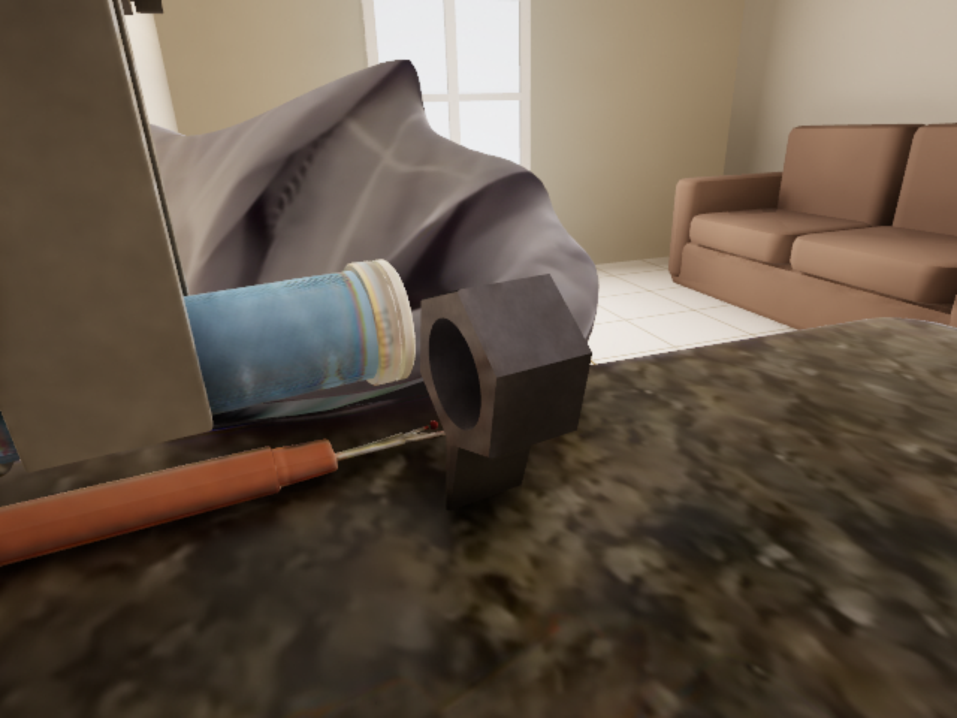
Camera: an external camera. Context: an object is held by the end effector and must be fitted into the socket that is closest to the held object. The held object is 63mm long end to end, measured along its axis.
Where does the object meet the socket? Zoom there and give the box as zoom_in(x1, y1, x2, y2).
zoom_in(90, 60, 550, 520)
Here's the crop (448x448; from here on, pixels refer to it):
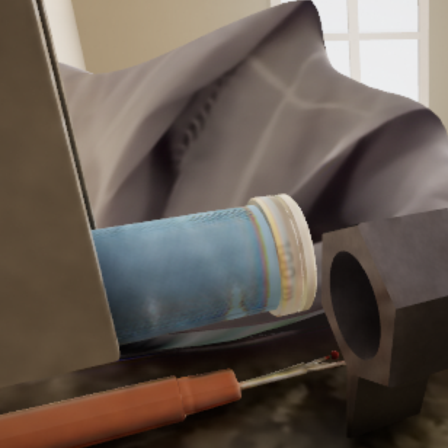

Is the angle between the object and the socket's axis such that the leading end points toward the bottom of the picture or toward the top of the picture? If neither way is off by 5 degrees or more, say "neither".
neither

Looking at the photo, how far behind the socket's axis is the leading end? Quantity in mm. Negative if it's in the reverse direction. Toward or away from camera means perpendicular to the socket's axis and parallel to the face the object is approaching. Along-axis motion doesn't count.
-8.1

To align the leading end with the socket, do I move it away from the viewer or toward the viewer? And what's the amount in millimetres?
8.1 mm away

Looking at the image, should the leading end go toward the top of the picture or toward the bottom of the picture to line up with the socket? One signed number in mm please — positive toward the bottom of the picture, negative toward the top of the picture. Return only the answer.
11.9

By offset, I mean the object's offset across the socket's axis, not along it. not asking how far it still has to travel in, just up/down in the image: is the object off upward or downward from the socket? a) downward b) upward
b

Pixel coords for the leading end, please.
(295, 252)

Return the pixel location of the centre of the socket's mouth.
(353, 305)

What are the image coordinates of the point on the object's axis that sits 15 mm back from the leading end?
(208, 268)

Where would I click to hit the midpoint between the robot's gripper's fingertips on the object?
(35, 326)

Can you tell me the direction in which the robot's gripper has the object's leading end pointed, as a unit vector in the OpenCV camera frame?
[0.88, -0.21, 0.43]

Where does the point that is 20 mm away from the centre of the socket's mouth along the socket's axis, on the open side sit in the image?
(254, 330)

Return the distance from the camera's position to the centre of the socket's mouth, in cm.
10.9 cm

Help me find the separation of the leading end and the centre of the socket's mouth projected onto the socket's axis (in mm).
11.8

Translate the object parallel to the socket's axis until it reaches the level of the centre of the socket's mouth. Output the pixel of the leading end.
(356, 240)

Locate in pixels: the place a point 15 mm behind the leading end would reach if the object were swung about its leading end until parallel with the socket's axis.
(208, 268)

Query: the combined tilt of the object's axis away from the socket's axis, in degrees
1
